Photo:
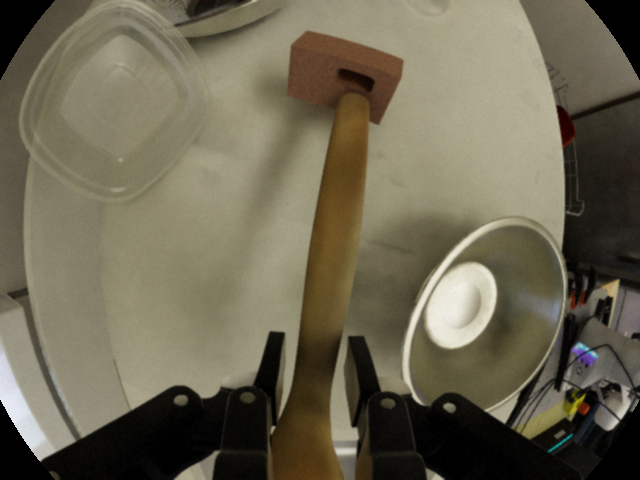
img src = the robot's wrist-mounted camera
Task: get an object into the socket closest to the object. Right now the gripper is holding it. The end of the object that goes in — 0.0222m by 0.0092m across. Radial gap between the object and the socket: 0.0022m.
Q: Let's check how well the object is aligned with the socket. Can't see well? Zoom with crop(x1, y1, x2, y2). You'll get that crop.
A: crop(270, 30, 430, 190)
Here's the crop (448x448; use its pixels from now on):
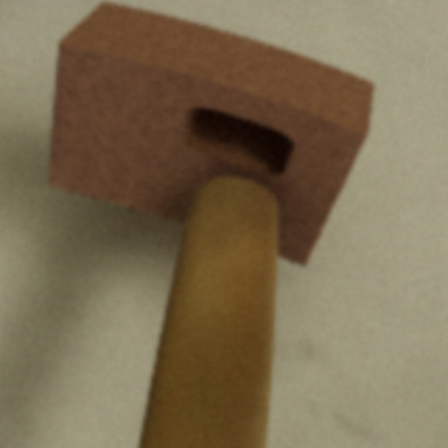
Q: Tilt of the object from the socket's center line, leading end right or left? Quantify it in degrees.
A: Left, 9°
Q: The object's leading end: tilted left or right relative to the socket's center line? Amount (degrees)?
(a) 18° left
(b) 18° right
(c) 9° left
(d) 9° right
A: c
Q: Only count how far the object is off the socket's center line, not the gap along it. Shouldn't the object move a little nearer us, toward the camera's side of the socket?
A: Yes
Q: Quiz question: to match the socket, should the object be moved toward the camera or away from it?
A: Toward it
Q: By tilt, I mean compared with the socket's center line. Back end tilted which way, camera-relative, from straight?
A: Away from the camera.
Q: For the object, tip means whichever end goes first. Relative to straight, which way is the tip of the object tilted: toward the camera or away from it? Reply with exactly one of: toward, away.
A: toward
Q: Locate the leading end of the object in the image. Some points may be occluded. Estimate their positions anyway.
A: (236, 190)
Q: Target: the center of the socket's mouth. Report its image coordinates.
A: (236, 140)
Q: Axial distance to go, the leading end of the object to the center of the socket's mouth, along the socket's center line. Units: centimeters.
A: 0.36 cm
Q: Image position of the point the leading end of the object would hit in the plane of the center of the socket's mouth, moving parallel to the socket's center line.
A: (239, 183)
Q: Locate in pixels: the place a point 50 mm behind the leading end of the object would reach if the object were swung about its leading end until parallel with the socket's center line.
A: (185, 321)
